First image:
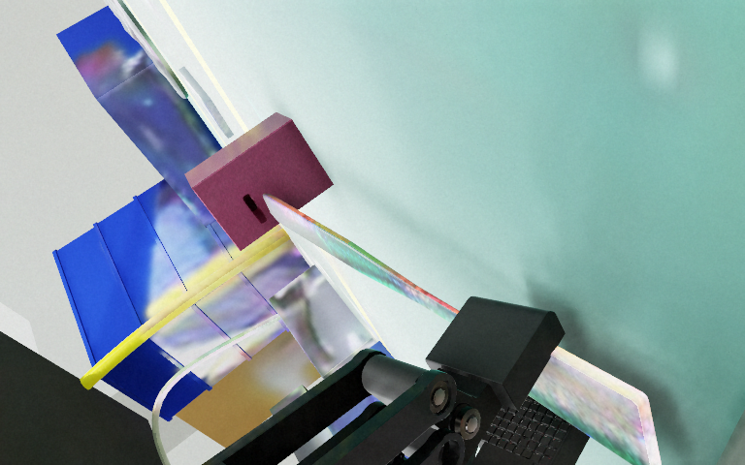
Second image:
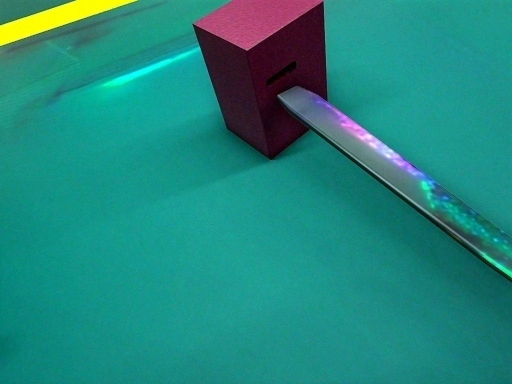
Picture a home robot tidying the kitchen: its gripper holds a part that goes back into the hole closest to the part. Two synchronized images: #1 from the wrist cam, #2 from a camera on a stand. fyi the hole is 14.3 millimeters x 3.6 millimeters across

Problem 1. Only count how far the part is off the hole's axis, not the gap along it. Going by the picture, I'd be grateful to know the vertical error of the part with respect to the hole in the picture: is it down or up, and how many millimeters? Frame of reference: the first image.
Up, 2.3 mm
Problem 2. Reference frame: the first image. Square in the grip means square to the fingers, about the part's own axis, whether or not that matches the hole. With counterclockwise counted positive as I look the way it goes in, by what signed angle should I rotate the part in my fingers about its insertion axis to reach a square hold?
11°
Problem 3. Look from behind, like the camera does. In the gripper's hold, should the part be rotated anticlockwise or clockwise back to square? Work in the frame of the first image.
It should be rotated anticlockwise by 11 degrees.
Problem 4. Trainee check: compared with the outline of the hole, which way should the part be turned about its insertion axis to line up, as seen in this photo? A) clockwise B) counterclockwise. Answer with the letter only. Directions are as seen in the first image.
B
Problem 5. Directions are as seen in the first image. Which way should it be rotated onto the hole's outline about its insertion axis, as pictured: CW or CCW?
CCW
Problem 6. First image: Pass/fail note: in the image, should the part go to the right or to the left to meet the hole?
To the left
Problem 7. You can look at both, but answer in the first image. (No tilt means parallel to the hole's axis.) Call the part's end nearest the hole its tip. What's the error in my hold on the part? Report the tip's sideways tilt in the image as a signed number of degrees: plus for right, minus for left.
-7°
